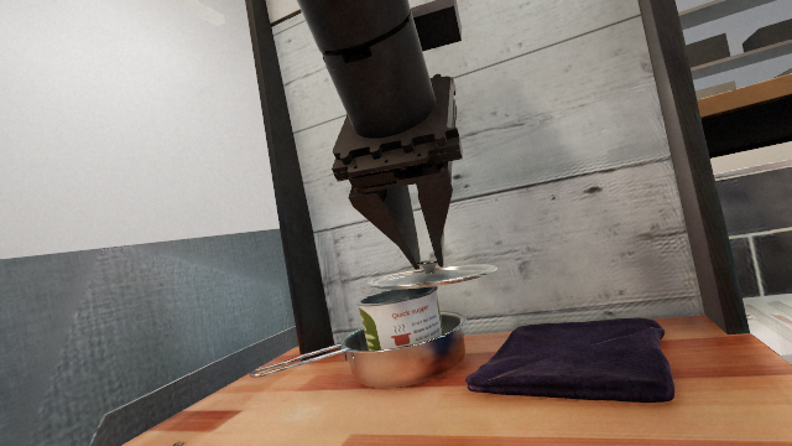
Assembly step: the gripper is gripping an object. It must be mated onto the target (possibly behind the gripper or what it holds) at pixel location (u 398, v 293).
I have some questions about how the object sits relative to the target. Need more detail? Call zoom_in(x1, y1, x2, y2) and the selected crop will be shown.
zoom_in(310, 140, 590, 420)
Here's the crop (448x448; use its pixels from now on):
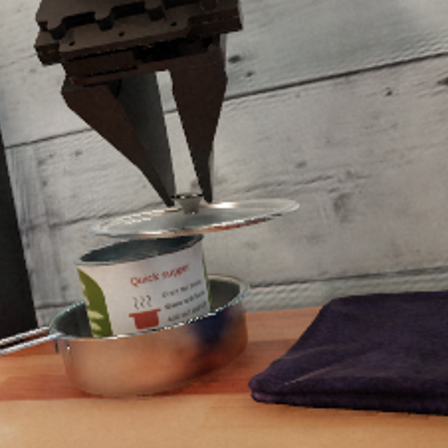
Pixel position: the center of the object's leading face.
(192, 222)
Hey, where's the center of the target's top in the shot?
(140, 246)
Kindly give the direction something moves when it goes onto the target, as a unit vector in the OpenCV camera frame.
[0.20, 0.98, -0.02]
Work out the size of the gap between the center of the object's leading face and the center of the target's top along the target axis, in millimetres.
9
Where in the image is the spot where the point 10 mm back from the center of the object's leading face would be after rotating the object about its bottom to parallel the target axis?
(188, 201)
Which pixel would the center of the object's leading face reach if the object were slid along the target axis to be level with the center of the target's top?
(196, 241)
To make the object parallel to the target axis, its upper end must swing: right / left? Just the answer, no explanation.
left
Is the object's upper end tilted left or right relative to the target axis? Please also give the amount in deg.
4° right
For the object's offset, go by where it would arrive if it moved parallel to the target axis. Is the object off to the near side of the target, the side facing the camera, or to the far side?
near
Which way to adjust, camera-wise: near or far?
Far.
